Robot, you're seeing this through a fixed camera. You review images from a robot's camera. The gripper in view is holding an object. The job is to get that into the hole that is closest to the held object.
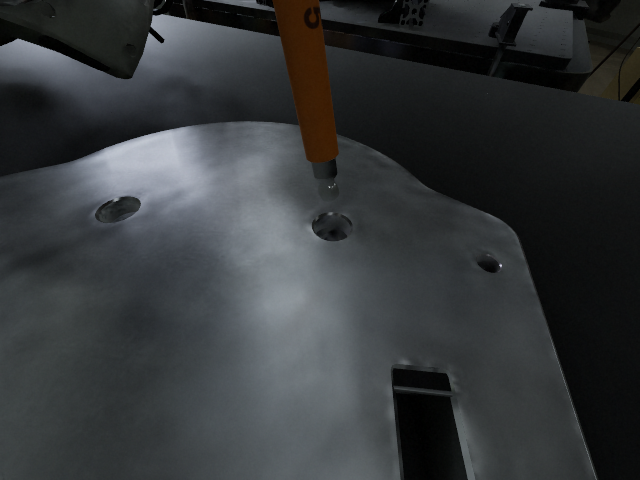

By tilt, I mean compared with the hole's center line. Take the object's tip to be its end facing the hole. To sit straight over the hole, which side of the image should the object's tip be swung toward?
Left

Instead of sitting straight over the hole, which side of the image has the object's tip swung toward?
Right

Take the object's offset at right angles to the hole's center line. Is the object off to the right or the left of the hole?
It's off to the left.

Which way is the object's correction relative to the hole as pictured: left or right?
Right

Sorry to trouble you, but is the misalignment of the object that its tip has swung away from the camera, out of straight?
No

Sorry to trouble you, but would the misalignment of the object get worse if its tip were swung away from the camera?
No

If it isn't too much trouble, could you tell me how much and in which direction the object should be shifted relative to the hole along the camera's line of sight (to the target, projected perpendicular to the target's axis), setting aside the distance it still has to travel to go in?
5.6 mm away from the camera
